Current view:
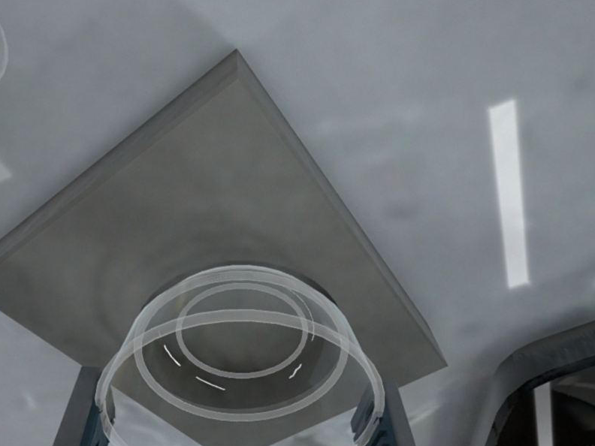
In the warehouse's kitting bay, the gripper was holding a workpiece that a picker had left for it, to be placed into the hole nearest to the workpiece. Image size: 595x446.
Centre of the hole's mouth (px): (240, 344)
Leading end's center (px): (242, 331)
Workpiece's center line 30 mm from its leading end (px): (241, 402)
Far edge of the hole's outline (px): (242, 409)
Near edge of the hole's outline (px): (238, 260)
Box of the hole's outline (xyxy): [133, 260, 344, 408]
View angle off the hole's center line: 46 deg
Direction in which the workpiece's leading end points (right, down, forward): [-0.02, -0.61, 0.79]
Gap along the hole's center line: 2.3 mm
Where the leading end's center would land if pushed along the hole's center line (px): (242, 326)
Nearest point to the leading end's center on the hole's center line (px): (240, 349)
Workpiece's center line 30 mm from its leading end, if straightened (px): (244, 402)

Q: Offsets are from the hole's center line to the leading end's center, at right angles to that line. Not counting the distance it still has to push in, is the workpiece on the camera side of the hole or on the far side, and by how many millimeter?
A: On the camera side, 9.4 mm.

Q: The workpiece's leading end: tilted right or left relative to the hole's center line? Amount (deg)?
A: Right, 1 deg

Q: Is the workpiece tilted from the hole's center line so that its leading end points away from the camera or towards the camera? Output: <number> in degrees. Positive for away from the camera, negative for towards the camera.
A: 0
